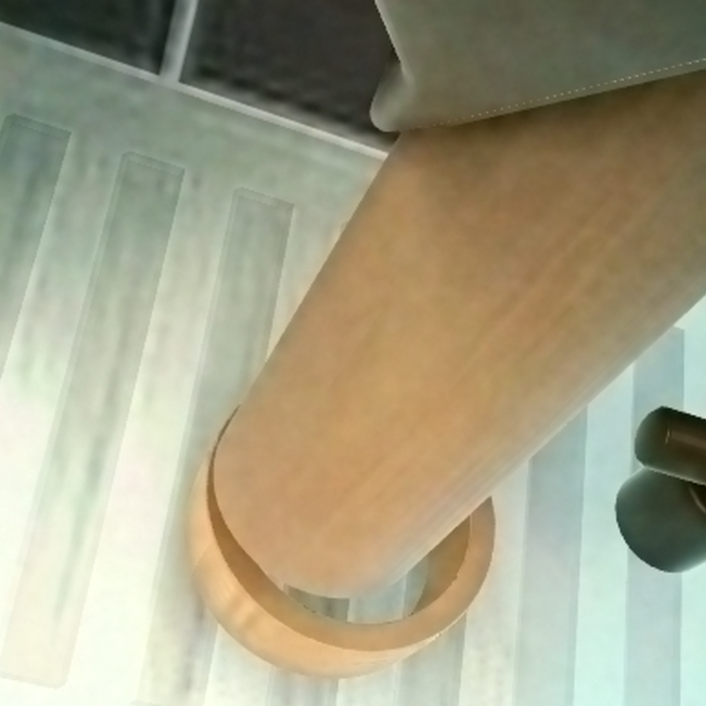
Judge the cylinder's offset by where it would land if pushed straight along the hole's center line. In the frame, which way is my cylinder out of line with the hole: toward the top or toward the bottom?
bottom
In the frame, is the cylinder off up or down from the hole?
down
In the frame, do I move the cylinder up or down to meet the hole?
up
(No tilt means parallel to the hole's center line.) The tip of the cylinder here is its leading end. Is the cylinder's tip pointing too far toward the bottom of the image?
Yes
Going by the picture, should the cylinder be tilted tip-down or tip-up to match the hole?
tip-up
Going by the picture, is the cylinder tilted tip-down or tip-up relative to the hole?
tip-down
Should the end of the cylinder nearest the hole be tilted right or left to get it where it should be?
right
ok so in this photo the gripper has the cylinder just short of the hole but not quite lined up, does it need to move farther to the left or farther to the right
farther to the right
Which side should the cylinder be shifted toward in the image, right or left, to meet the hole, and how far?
Right, 6.0 mm
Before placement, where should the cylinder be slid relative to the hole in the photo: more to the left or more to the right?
It should be slid more to the right.
